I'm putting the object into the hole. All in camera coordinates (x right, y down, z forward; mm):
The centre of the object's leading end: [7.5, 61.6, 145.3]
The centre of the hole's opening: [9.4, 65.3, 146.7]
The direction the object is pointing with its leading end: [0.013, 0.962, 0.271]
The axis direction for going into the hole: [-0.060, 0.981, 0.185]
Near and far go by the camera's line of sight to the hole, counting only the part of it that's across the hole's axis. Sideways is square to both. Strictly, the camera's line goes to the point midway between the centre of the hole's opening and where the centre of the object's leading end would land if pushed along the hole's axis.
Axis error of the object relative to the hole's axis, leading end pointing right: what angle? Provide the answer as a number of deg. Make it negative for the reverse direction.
3.6
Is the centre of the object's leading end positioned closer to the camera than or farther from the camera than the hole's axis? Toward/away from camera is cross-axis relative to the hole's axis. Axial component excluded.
closer
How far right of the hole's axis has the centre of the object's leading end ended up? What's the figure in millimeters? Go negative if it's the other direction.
-2.1
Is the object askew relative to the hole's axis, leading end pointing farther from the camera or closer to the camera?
farther
